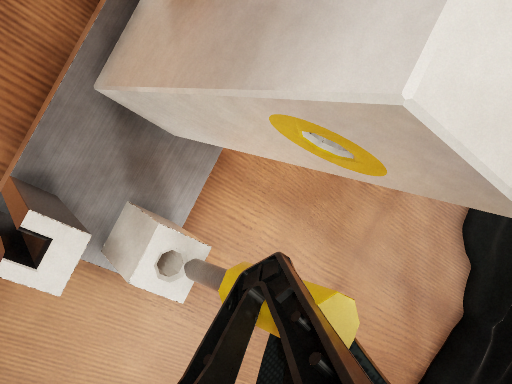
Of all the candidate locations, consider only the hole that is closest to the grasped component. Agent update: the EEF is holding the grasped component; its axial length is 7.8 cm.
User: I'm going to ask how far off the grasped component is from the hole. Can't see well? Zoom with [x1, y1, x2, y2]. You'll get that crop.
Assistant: [130, 210, 240, 320]
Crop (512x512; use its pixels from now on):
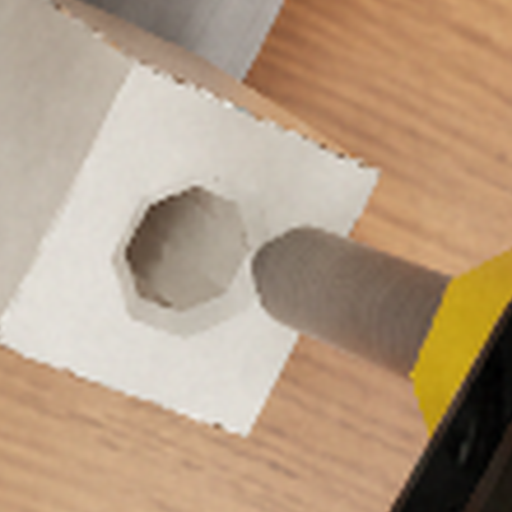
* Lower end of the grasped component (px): (273, 264)
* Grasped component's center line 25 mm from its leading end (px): (434, 330)
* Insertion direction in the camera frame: [-0.51, -0.19, 0.84]
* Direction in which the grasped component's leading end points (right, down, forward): [-0.57, -0.06, 0.82]
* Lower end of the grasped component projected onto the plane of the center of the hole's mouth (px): (264, 258)
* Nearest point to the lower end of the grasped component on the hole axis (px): (202, 262)
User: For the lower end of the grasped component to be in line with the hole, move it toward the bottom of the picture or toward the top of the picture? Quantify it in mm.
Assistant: Up, 1.4 mm
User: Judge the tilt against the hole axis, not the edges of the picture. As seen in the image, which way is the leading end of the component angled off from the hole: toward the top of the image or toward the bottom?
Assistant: bottom
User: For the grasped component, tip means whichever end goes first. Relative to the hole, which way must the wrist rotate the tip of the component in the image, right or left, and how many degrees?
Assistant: Right, 4.4 degrees
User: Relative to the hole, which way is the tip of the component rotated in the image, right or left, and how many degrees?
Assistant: Left, 4.4 degrees
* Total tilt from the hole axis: 7.9 degrees
